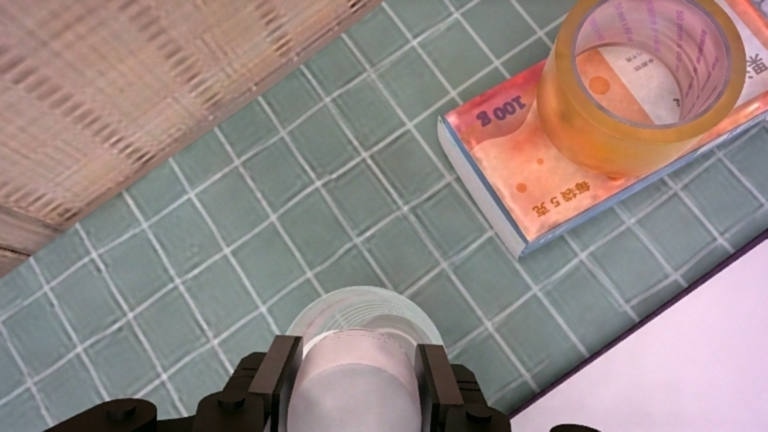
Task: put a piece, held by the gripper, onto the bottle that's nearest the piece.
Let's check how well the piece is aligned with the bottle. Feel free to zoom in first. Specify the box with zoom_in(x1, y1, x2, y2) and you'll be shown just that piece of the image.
zoom_in(230, 192, 470, 432)
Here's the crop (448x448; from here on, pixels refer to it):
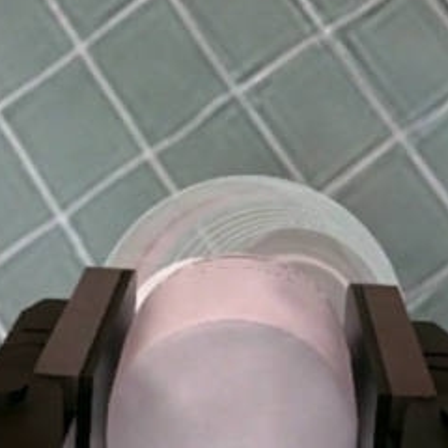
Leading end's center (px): (236, 356)
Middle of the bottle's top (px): (204, 347)
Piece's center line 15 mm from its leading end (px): (233, 411)
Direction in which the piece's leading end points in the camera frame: [-0.02, -0.18, 0.98]
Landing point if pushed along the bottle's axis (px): (242, 354)
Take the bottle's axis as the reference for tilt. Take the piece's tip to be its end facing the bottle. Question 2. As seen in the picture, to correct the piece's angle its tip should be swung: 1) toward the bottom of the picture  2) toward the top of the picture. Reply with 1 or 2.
1
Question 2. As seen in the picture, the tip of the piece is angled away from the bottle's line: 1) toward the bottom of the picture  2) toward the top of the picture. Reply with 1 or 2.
2
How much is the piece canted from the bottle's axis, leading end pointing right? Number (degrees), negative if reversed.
-4
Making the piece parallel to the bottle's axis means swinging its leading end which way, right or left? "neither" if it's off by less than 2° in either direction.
Right
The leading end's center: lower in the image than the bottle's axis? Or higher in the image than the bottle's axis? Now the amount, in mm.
1.0 mm lower
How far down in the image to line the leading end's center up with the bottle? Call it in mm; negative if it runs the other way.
-1.0
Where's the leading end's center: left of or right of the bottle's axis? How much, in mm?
5.6 mm right
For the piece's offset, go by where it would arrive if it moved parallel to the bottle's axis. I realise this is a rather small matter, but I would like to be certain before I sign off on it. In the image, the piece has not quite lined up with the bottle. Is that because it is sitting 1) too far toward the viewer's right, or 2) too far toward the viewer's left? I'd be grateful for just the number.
1
